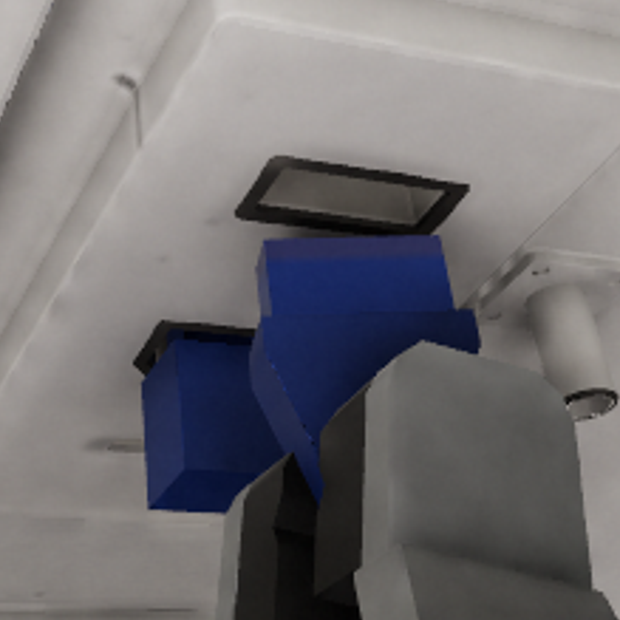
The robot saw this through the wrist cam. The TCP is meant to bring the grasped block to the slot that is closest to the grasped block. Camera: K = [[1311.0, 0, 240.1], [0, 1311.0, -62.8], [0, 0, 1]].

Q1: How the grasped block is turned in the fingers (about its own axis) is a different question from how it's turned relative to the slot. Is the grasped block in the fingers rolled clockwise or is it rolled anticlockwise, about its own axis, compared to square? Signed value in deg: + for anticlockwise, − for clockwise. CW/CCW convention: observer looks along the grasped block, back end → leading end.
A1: +16
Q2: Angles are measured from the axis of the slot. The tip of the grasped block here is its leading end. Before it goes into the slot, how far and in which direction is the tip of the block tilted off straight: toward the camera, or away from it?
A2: 3° toward the camera
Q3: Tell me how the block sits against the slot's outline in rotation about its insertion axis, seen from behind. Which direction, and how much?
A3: Counterclockwise, 16 degrees
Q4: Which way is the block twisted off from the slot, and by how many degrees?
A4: Counterclockwise, 16°
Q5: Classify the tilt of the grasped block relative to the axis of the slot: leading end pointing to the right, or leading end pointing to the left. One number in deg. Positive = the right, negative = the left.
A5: +1
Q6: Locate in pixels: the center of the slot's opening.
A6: (353, 201)
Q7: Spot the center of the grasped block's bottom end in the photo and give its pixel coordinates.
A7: (347, 252)
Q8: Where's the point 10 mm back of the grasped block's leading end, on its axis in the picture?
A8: (361, 343)
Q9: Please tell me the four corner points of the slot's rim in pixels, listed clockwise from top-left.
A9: (284, 166), (452, 192), (416, 233), (252, 210)
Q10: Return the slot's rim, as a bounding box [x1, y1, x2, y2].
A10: [252, 166, 452, 233]
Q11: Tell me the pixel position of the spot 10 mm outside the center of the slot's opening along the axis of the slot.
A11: (369, 283)
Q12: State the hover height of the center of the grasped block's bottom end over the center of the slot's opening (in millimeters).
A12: 6.7
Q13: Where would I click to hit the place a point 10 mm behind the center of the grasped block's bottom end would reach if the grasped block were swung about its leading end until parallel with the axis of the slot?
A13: (363, 340)
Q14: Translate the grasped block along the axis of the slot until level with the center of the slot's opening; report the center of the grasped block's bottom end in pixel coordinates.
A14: (337, 198)
